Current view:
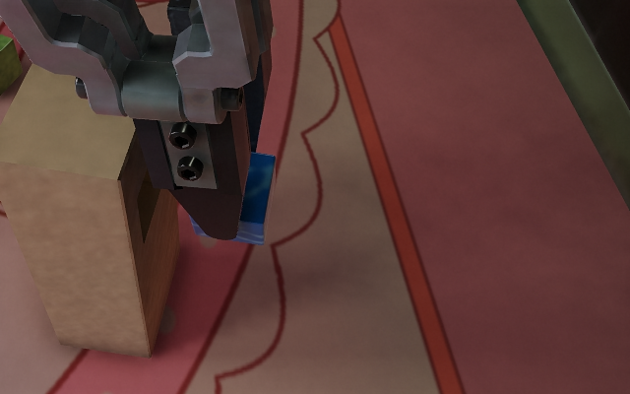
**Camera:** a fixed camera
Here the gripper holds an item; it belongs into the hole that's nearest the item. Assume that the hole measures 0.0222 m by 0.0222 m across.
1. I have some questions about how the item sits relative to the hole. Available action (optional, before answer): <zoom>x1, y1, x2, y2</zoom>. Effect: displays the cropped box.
<zoom>80, 80, 310, 310</zoom>
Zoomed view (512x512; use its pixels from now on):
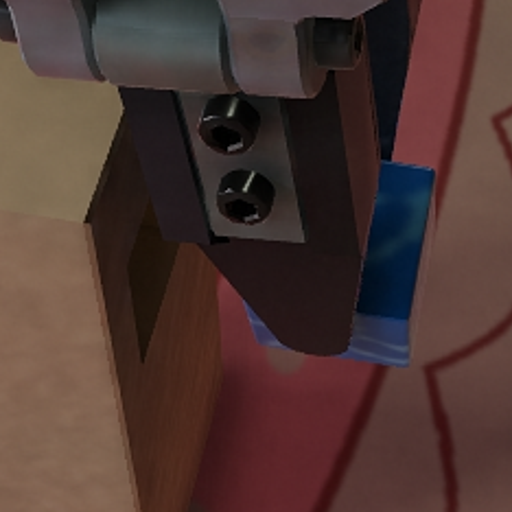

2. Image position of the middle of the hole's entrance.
(157, 246)

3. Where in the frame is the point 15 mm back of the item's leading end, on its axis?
(383, 264)

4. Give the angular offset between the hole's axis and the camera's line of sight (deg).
78.5

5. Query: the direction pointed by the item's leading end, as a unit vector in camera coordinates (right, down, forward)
[-0.99, -0.15, -0.01]

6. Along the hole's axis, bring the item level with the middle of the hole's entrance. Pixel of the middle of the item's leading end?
(154, 228)

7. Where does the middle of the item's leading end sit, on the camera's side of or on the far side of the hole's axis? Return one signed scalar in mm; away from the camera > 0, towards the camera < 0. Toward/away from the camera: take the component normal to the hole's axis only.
-3.8

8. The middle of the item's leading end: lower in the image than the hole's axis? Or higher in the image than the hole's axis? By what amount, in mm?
2.2 mm higher

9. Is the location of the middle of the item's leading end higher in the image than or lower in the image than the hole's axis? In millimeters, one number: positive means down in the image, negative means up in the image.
-2.2

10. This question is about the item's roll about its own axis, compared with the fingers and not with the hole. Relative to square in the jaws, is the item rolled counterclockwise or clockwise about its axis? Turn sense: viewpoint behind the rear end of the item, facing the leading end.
counterclockwise

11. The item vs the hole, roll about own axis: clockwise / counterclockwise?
counterclockwise

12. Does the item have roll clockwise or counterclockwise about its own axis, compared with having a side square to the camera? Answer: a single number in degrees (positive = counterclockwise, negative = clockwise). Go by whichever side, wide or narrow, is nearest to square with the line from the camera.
-19.6
